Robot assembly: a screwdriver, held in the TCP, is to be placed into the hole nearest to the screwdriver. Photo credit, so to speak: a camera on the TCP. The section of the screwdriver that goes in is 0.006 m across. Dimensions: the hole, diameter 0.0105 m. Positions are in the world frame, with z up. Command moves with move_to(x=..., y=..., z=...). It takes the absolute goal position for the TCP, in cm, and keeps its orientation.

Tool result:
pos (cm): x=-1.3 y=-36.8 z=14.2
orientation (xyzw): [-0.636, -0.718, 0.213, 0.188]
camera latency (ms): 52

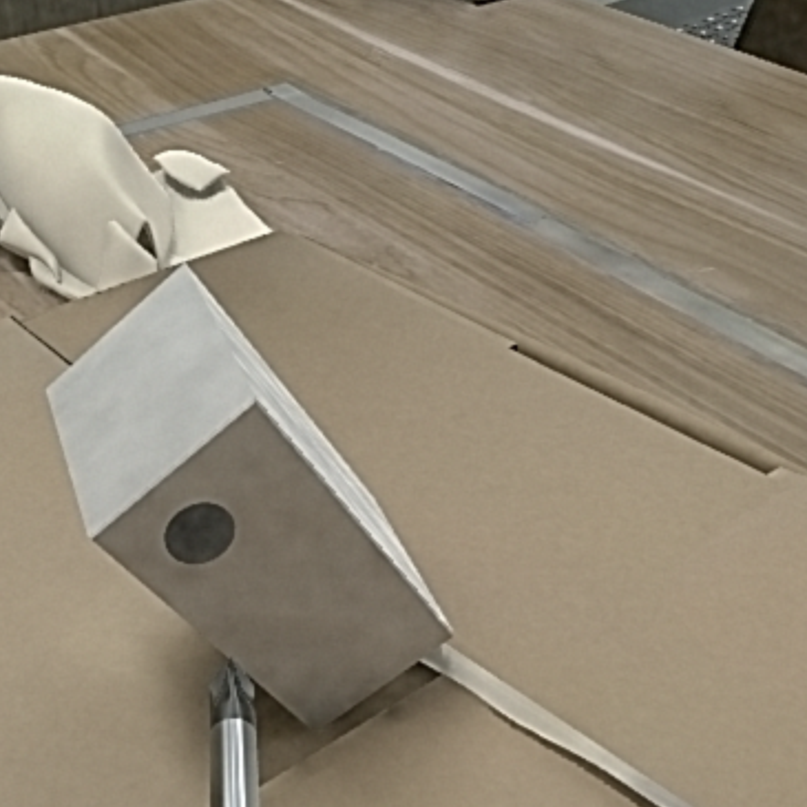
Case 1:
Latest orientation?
[-0.636, -0.718, 0.213, 0.188]
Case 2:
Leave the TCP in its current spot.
move_to(x=-1.3, y=-36.8, z=14.2)
